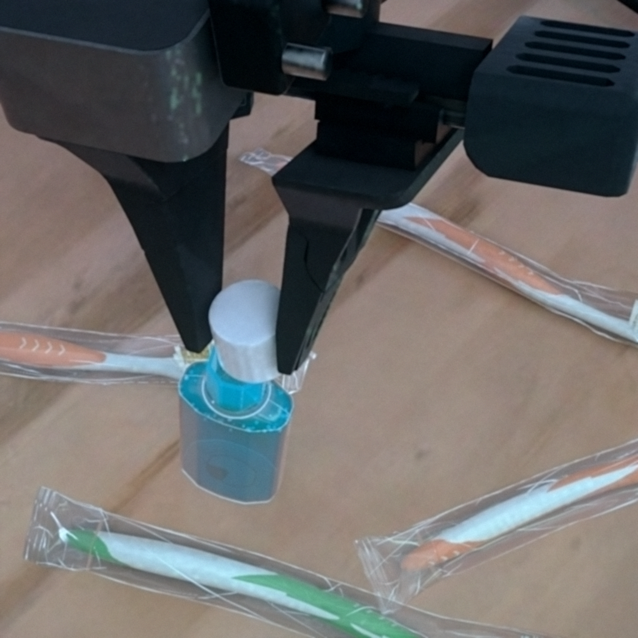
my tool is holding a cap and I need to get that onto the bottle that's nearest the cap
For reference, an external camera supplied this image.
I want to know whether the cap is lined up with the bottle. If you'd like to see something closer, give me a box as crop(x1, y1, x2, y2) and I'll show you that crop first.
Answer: crop(160, 280, 340, 460)
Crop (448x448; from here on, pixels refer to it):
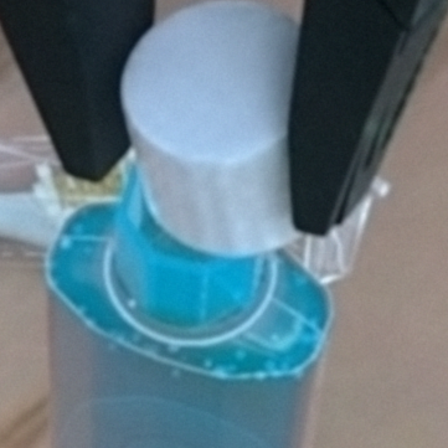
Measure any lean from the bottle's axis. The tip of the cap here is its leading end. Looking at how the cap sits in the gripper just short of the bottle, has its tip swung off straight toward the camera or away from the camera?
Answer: Its tip has swung 6° toward the camera.
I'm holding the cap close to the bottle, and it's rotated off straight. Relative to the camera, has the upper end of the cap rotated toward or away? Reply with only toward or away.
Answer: away
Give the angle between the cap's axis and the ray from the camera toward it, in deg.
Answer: 35 deg
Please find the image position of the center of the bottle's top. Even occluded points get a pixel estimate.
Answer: (193, 205)
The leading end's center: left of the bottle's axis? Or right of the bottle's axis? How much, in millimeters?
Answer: right, 5 mm
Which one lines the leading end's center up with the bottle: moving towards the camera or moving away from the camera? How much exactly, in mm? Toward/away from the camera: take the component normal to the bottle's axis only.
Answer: towards, 2 mm
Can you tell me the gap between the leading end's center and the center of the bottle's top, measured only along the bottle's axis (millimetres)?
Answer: 6 mm
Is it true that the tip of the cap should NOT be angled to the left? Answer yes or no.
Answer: no
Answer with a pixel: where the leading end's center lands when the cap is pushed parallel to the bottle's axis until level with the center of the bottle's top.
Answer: (242, 193)
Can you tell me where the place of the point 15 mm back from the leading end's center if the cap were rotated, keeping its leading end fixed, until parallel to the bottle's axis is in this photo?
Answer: (251, 106)
